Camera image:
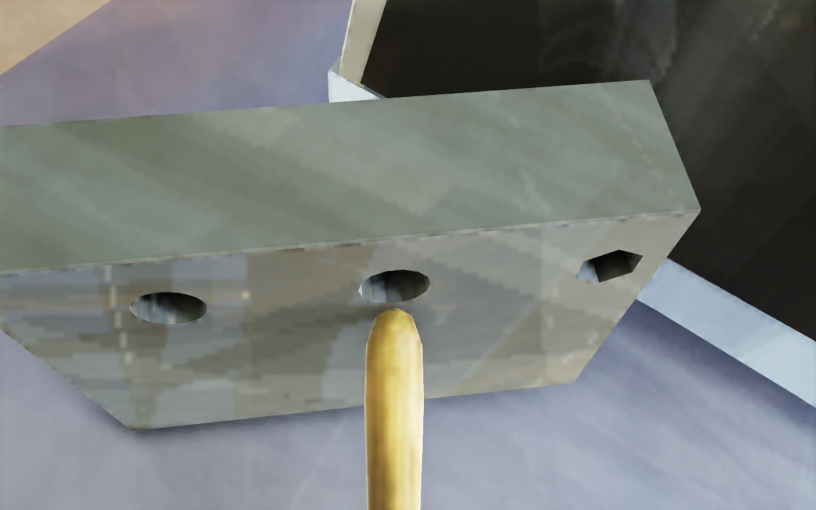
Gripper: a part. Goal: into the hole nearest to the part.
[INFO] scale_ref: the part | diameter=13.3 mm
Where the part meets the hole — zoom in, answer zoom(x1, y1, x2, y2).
zoom(220, 200, 530, 510)
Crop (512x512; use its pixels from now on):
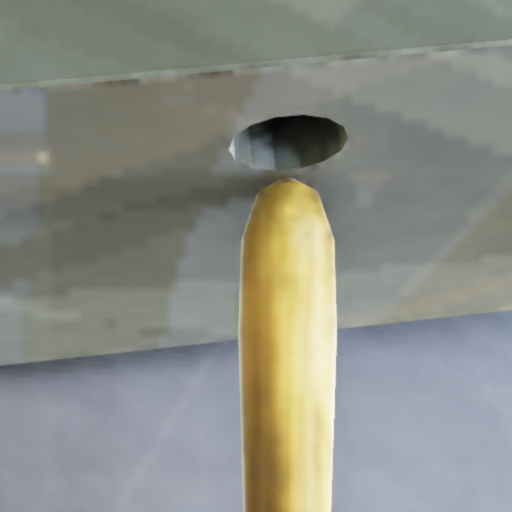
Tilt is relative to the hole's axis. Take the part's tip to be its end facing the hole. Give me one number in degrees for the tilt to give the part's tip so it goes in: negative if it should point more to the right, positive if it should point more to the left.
+6°
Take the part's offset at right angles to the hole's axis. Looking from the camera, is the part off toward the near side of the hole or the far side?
Far side
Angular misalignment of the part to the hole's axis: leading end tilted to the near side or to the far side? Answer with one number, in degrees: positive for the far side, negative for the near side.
1
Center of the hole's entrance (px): (288, 143)
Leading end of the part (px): (288, 182)
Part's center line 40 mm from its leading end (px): (287, 468)
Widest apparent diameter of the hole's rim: 120 px
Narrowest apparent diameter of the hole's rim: 53 px
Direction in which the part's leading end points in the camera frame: [-0.01, -0.86, 0.50]
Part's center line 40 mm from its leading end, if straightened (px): (321, 467)
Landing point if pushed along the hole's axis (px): (287, 175)
